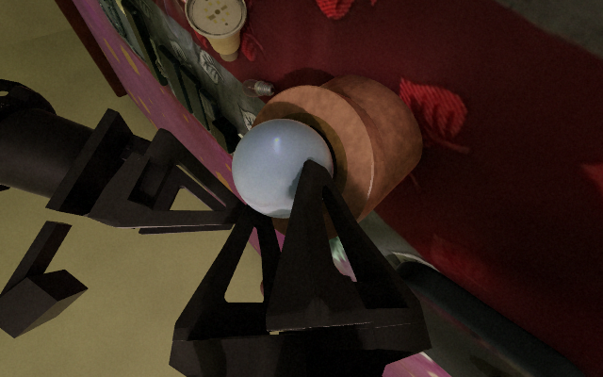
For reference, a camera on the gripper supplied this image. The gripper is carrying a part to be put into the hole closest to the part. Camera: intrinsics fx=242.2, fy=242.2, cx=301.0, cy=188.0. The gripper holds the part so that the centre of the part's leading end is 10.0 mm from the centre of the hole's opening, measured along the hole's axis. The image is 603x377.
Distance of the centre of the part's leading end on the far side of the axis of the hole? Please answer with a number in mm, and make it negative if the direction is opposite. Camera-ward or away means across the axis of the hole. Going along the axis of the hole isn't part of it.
-6

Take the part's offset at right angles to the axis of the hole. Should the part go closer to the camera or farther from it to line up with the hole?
Farther

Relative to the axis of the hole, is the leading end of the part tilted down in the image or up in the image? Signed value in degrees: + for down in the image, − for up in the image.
-1

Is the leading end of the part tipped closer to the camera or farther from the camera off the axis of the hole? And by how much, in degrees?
0°

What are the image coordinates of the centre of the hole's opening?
[297, 167]

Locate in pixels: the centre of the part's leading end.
[295, 167]

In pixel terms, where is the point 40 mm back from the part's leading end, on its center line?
[249, 174]

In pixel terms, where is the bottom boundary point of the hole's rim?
[301, 211]

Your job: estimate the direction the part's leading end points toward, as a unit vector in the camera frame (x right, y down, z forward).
[0.58, -0.16, 0.80]

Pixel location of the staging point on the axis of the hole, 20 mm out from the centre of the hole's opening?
[278, 169]

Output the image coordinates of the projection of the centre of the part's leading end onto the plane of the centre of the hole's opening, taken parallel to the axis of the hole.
[303, 166]

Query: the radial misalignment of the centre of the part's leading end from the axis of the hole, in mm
6 mm
